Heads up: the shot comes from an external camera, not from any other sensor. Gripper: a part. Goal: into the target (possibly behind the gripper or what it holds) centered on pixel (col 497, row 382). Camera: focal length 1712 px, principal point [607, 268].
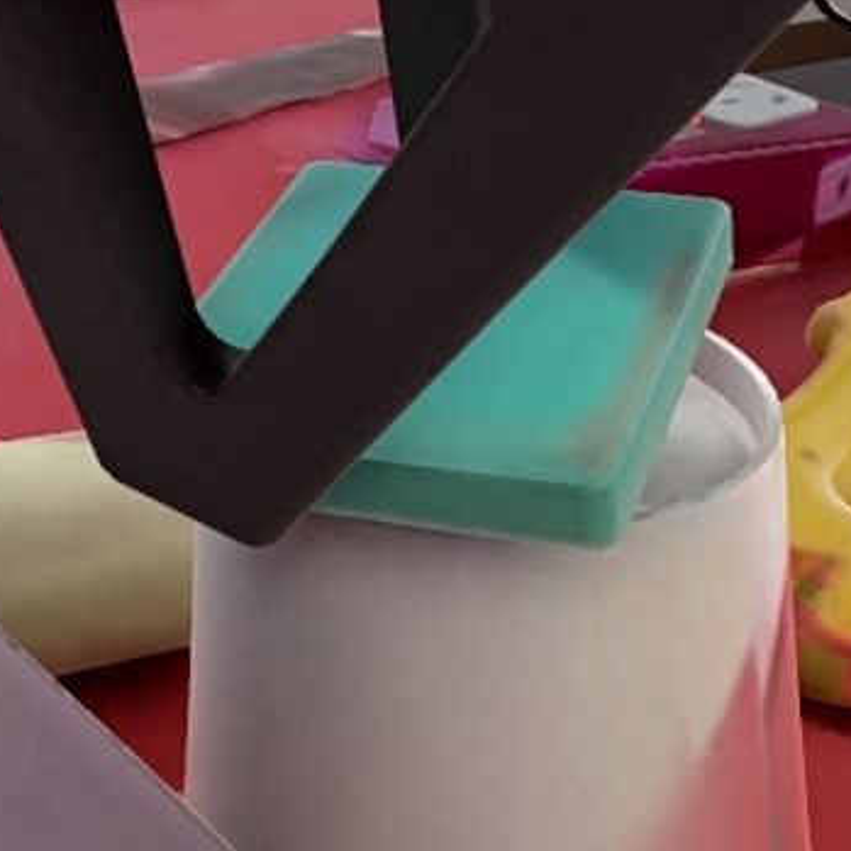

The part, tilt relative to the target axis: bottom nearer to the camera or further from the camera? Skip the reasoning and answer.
Further
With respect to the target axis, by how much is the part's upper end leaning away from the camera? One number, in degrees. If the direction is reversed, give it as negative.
-8.7
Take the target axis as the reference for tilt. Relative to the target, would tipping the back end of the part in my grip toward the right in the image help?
Yes
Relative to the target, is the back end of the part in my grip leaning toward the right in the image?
No
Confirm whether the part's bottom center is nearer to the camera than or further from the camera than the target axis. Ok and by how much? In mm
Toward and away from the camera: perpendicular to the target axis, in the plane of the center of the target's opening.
Nearer, 10 mm
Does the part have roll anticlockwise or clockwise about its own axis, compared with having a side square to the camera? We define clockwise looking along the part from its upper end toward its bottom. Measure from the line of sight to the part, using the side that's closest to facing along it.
Clockwise
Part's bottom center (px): [465, 362]
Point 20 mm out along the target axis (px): [511, 178]
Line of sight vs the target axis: 64.1°
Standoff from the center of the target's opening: 7 mm
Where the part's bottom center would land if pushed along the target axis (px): [461, 433]
